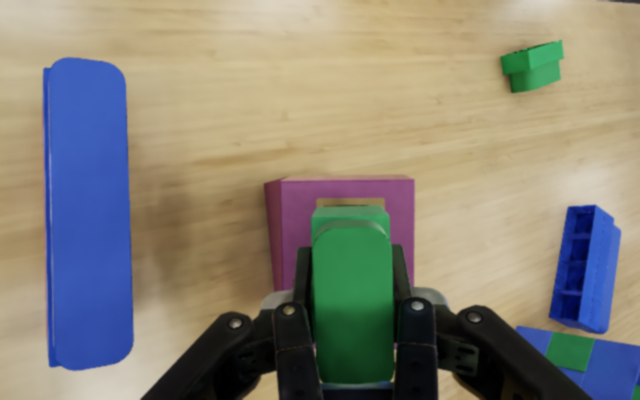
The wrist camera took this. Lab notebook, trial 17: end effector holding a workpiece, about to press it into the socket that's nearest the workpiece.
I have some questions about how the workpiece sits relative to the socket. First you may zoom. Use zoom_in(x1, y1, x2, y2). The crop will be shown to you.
zoom_in(250, 150, 470, 370)
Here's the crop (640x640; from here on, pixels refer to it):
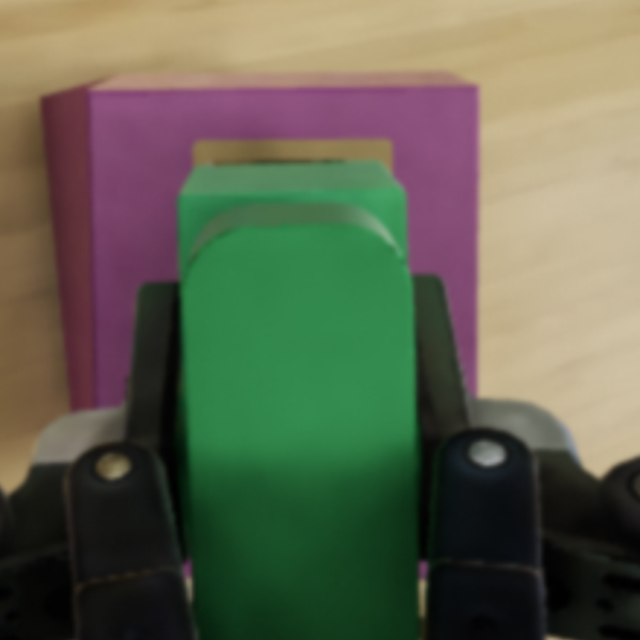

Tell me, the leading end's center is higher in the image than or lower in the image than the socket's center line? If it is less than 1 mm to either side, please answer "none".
Higher

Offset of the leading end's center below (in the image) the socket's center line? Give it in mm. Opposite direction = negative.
-2.9

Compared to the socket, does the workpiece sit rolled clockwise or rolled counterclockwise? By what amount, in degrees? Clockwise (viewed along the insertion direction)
Counterclockwise, 1.3 deg

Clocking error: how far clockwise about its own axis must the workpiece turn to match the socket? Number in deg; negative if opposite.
+1.3

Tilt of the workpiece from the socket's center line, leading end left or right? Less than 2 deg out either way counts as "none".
none

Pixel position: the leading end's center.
(292, 353)

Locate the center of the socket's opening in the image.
(293, 333)

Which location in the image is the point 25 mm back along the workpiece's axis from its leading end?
(296, 394)

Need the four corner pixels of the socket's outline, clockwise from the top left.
(203, 161), (381, 159), (382, 502), (208, 501)

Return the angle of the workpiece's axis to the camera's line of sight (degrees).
13.8 deg

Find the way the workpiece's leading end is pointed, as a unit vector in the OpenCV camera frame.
[0.05, -0.09, 0.99]

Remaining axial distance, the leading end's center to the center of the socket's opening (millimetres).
Hard to tell when looking along the axis: probably 21 to 47 mm. A look from the side would help.

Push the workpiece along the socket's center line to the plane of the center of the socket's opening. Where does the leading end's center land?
(291, 318)

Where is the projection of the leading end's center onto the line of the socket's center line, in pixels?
(295, 370)

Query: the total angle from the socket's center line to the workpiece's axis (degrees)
1.2 deg
